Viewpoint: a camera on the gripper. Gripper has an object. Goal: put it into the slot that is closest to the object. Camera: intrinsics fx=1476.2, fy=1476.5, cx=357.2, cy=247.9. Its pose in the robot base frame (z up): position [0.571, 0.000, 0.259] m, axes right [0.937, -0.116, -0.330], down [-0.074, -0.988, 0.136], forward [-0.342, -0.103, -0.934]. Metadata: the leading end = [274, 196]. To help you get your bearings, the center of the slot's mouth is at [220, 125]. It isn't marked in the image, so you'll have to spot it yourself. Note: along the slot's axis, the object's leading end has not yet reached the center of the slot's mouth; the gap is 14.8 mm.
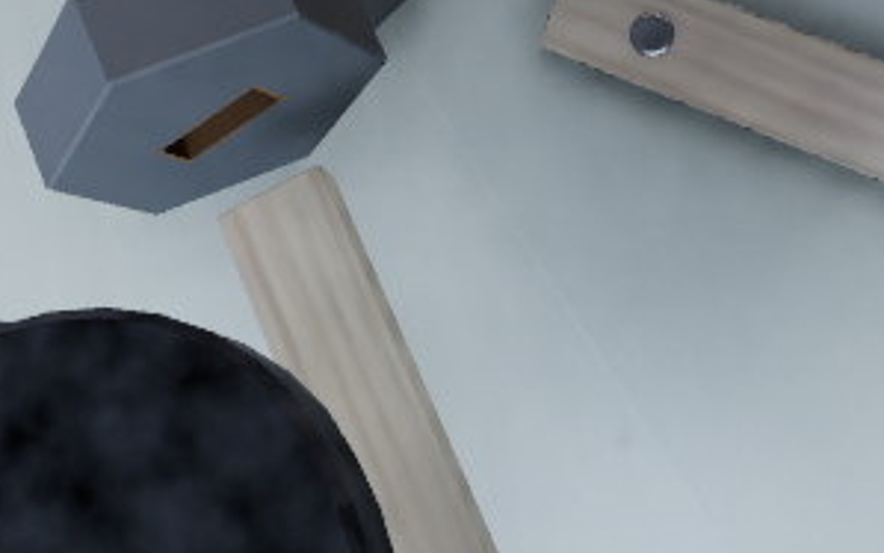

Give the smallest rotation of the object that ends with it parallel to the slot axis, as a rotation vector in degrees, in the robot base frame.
[0, 0, 0]
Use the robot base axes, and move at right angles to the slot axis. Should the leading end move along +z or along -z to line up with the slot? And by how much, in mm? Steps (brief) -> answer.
Move right ≈ -3.2 mm, along [0.87, 0.28, -0.40]
Move to the far side ≈ 2.0 mm, along [-0.26, -0.41, -0.87]
z: -3.2 × -0.4 + 2.0 × -0.87 = -0.5 mm
So: 0.5 mm -z
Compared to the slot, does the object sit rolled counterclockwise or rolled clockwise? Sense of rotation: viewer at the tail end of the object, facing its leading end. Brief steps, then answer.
Across its leading end, its midline runs from [224, 222] to [325, 168]
Matched to the slot, that would run from [229, 224] to [321, 166]
So it's rolled about 11° clockwise
So: Clockwise
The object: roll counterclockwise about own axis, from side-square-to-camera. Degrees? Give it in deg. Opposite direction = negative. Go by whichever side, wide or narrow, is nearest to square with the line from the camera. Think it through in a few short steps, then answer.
Across its leading end, its midline runs from [224, 222] to [325, 168]
Square to the camera, that would run from [220, 218] to [328, 173]
So it's rolled about 13° counterclockwise
So: +13
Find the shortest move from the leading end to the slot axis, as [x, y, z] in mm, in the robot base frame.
[-3.3, -1.7, -0.5]
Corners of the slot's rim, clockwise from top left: [161, 151], [252, 88], [280, 99], [190, 160]
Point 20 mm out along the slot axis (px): [270, 239]
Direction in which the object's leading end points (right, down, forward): [-0.38, -0.87, 0.32]
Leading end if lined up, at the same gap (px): [257, 209]
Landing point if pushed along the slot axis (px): [237, 111]
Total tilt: 1°
